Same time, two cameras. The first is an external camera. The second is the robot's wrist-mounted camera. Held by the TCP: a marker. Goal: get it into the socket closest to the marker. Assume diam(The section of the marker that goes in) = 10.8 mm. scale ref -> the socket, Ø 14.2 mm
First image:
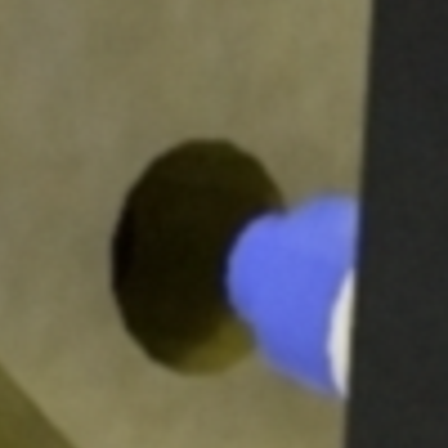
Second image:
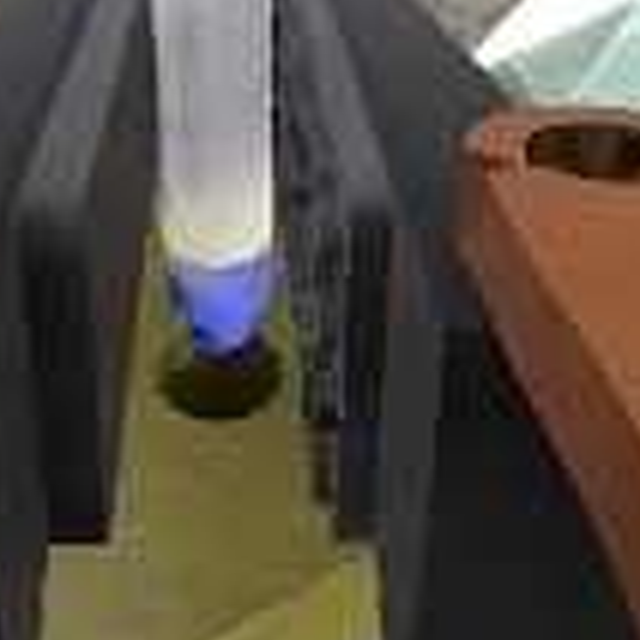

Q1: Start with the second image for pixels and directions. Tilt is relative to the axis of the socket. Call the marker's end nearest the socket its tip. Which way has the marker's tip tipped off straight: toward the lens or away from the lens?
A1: Toward the lens, by 8°.
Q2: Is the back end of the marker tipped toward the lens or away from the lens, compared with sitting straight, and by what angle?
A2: Away from the lens, 8°
